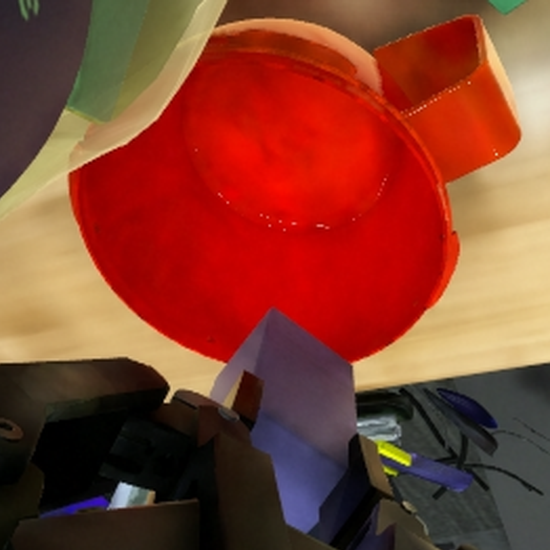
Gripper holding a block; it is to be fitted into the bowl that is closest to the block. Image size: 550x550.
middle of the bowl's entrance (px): (260, 247)
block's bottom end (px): (284, 371)
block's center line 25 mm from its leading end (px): (278, 402)
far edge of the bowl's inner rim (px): (236, 364)
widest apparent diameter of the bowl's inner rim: 374 px
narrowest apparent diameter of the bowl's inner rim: 293 px
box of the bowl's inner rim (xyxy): [78, 63, 443, 370]
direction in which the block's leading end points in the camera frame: [0.02, -0.42, 0.91]
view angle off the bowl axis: 39 deg
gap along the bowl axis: 32 mm
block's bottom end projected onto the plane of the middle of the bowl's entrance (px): (296, 313)
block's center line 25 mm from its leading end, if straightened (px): (273, 424)

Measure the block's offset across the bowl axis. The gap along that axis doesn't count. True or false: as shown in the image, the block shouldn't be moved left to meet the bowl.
False

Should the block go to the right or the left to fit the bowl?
It should go to the left.

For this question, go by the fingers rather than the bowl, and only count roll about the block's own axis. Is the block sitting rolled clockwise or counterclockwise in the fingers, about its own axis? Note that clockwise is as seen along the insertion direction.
clockwise

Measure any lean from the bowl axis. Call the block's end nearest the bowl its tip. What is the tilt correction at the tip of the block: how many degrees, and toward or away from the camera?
24° toward the camera

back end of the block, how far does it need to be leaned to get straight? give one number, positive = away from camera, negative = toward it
+24°

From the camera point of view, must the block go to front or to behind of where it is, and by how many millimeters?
To front, 28 mm

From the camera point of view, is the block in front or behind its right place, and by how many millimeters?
Behind, 28 mm
